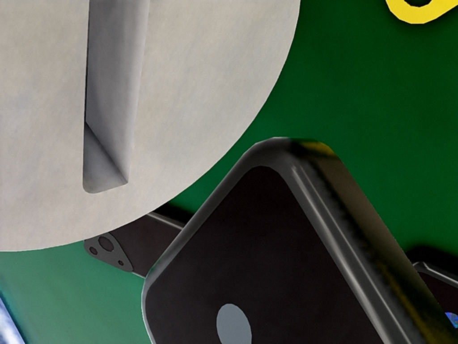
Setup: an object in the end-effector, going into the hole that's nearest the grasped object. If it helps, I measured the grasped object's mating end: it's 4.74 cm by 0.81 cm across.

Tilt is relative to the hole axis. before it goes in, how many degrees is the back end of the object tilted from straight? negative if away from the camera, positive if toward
-6°
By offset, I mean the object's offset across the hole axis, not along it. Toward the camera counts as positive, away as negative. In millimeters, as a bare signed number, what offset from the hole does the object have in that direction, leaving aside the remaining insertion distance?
-11.0
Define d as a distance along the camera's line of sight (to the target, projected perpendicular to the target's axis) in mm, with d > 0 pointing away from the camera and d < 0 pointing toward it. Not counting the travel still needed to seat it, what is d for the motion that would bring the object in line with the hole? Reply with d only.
-11.0
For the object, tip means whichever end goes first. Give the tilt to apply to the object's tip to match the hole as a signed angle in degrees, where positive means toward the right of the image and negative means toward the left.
-10°
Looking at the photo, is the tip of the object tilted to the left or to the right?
To the right.
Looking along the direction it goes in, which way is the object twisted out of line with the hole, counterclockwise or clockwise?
It's twisted 14° clockwise out of line.
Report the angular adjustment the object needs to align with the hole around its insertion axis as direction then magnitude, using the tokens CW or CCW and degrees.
CCW 14
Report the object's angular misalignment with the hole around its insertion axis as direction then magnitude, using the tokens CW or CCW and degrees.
CW 14
